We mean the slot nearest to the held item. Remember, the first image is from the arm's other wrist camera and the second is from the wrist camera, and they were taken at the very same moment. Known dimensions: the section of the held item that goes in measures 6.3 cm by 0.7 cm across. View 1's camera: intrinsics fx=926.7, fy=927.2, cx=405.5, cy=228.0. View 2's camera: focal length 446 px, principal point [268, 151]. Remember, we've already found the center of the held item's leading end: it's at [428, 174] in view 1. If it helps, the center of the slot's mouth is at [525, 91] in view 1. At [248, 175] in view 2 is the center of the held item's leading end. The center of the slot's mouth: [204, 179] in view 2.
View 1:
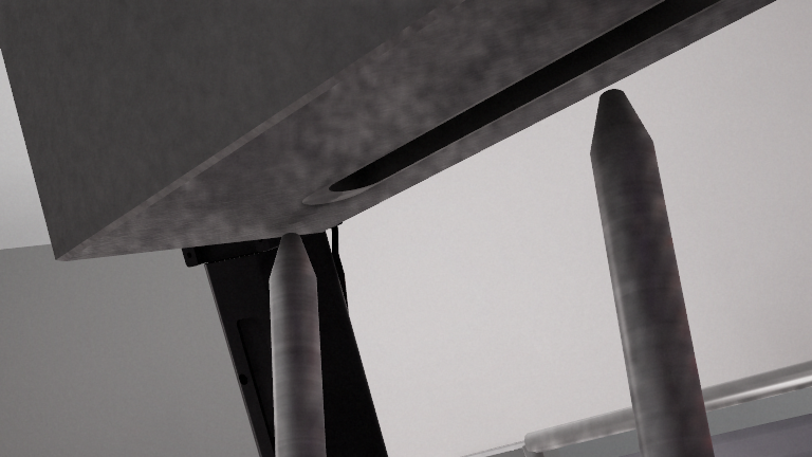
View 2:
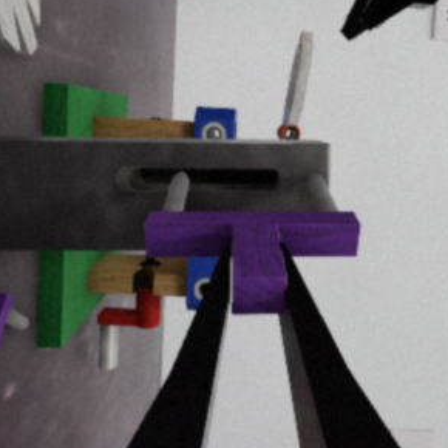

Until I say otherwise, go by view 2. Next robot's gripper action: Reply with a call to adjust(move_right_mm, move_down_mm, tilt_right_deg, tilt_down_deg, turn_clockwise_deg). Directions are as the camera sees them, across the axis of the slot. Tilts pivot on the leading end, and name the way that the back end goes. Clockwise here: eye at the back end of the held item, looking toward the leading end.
adjust(-19.1, 2.1, -2, -16, -1)
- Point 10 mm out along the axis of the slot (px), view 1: [553, 170]
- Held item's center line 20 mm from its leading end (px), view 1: [443, 320]
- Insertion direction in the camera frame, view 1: [-0.31, -0.94, 0.16]
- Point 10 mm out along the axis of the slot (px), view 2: [202, 182]
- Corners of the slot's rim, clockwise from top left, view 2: [128, 167], [280, 169], [279, 190], [128, 189]
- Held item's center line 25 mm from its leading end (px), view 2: [250, 201]
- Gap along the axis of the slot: 2.9 mm
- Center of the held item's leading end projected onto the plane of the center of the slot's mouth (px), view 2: [248, 174]
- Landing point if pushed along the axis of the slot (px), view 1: [421, 153]
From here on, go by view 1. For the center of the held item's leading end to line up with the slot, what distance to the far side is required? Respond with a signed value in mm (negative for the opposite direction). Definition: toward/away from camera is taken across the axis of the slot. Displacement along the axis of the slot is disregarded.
-12.4
